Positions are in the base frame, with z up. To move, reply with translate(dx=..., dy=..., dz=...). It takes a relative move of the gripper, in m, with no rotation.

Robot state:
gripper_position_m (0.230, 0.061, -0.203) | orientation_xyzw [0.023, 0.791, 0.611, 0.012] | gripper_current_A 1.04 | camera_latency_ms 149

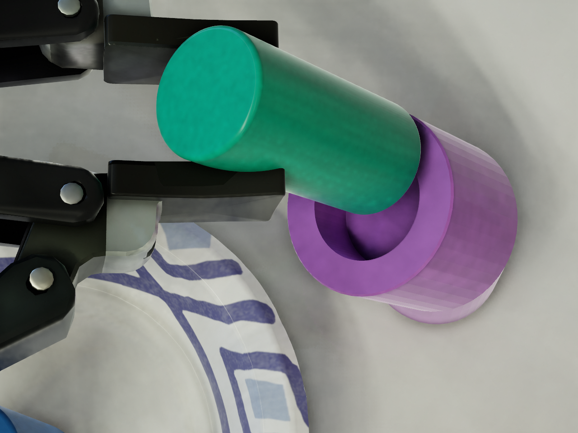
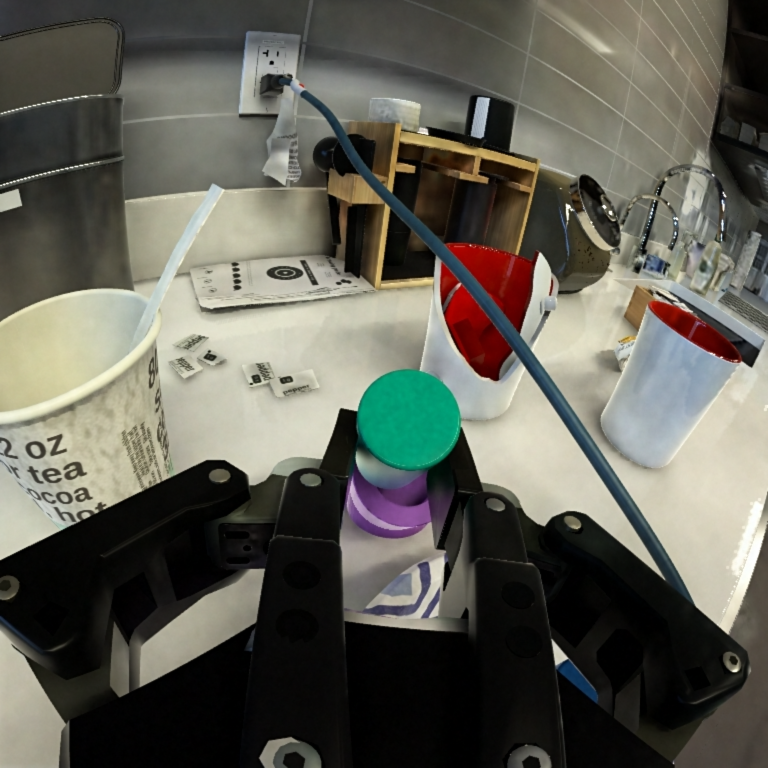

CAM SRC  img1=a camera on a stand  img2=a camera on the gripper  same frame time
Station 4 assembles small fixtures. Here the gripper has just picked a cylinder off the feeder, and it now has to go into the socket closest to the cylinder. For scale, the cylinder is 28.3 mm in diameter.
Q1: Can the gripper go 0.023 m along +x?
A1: translate(dx=0.023, dy=0.000, dz=0.000)
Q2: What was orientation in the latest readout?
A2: [0.023, 0.791, 0.611, 0.012]
